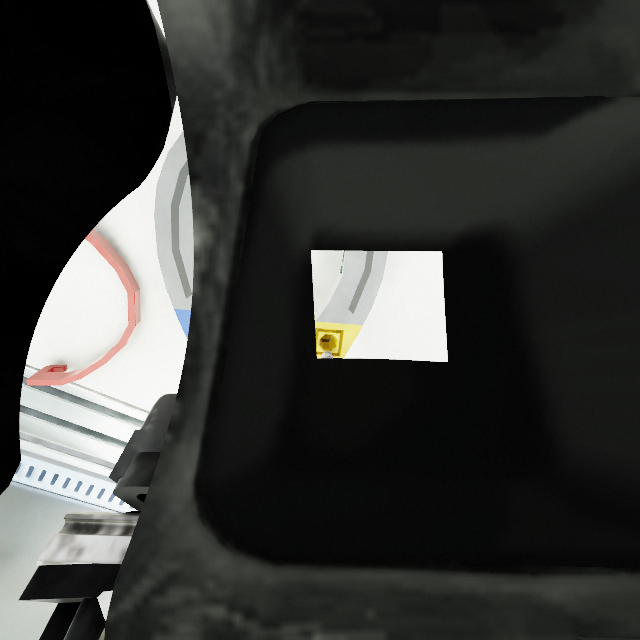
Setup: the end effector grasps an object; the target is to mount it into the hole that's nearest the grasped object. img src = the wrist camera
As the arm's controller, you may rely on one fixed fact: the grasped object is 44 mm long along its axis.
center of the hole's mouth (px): (328, 342)
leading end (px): (326, 353)
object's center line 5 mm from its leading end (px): (326, 357)
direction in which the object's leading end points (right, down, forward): [-0.02, -0.45, 0.89]
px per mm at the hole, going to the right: 1.4
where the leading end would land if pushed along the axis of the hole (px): (325, 349)
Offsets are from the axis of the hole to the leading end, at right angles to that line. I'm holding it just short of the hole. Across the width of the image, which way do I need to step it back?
To the right.
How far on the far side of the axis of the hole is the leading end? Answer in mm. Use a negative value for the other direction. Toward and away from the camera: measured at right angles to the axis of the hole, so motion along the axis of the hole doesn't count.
4.5
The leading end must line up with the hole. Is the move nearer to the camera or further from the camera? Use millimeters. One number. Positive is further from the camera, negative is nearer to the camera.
-4.5
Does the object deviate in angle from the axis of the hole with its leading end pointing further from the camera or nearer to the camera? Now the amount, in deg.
Hard to tell from this view: probably between 17 degrees nearer and 17 degrees further. I'd look again from closer, or from another side.
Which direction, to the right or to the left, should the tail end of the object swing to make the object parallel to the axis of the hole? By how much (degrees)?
Hard to tell from this view: probably between 13 degrees left and 18 degrees right. I'd look again from closer, or from another side.
